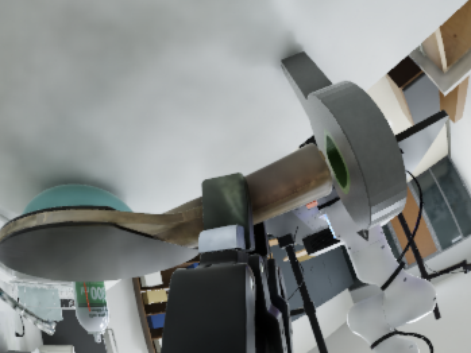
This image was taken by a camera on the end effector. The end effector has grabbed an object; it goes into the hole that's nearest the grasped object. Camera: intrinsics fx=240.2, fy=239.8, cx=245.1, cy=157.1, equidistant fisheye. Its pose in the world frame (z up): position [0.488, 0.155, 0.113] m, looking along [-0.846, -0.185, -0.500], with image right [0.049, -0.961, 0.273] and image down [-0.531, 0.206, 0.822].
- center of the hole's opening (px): [335, 162]
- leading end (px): [323, 168]
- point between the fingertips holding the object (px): [235, 190]
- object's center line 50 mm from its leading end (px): [240, 204]
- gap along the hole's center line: 9 mm
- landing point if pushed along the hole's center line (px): [337, 162]

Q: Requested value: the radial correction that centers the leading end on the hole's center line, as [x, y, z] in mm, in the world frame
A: [-4.6, -1.8, -1.8]

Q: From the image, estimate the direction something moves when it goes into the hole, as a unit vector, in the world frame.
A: [0.36, -0.93, 0.00]

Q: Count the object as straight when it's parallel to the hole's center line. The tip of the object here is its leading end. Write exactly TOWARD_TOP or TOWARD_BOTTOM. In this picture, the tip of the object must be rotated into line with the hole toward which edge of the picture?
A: TOWARD_BOTTOM

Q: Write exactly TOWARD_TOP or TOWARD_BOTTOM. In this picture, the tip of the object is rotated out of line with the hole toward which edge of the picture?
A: TOWARD_TOP

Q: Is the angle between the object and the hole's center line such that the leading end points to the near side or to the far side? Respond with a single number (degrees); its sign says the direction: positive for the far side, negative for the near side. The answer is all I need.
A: +1

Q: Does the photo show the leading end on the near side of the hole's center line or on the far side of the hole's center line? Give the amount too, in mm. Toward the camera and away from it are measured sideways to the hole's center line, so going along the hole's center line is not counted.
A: Hard to tell from this view: probably between 10 mm to the near side and 7 mm to the far side. A closer look or another angle would help.

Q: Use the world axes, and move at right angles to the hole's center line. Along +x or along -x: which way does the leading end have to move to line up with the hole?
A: -x
